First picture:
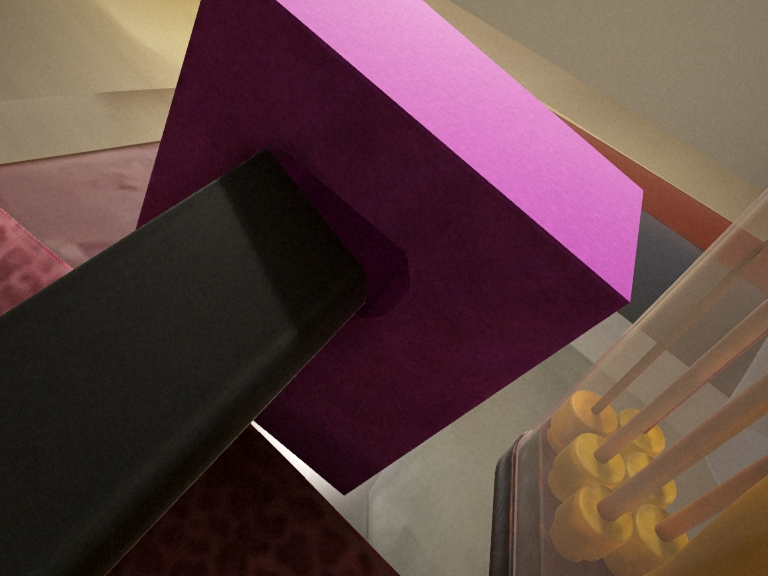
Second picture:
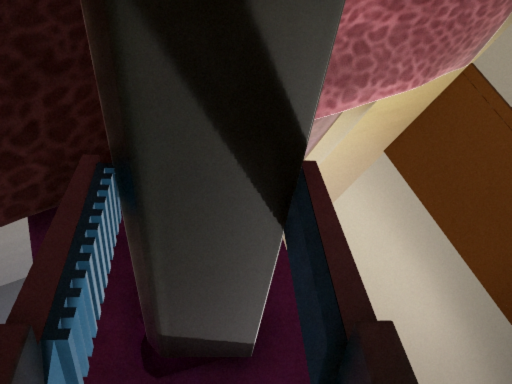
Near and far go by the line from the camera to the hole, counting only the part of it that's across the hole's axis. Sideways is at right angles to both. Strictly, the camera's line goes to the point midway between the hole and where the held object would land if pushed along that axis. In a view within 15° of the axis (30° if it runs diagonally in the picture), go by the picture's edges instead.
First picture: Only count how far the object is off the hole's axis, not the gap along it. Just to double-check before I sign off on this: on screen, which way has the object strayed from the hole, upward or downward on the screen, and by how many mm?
Upward, 5.5 mm
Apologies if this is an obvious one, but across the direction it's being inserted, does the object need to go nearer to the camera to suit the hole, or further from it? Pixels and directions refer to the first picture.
nearer
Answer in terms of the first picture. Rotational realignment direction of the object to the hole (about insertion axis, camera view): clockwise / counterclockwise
counterclockwise
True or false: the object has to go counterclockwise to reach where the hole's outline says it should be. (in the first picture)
True.
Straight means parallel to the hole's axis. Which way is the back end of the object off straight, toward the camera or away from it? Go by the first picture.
Away from the camera, by 13°.
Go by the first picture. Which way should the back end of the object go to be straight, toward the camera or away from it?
Toward the camera, by 13°.
